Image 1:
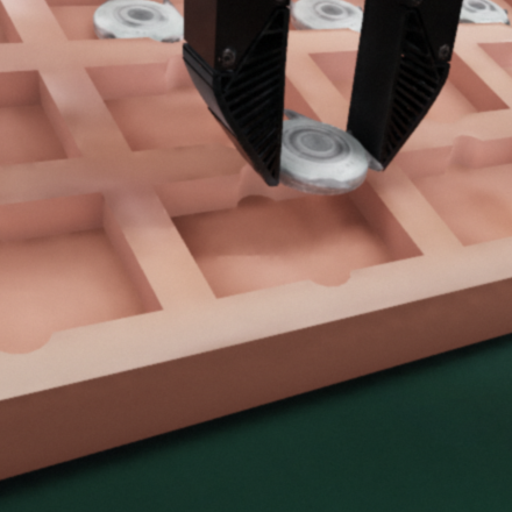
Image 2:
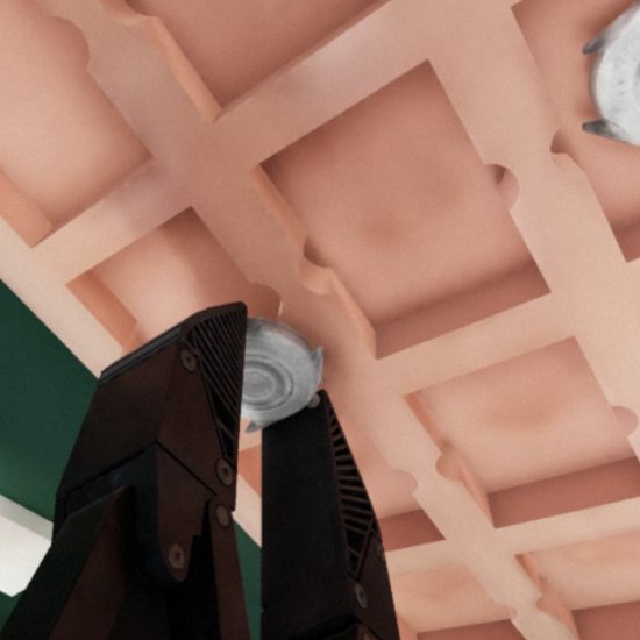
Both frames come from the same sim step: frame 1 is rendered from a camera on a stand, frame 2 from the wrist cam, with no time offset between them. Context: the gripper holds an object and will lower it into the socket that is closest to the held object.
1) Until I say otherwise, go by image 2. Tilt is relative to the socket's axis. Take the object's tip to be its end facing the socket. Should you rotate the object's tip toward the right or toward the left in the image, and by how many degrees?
Toward the right, 3°

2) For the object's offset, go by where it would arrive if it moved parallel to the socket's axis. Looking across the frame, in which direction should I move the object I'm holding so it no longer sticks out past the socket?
To the left.

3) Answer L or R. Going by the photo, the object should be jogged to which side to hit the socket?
L

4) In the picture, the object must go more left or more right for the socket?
More left
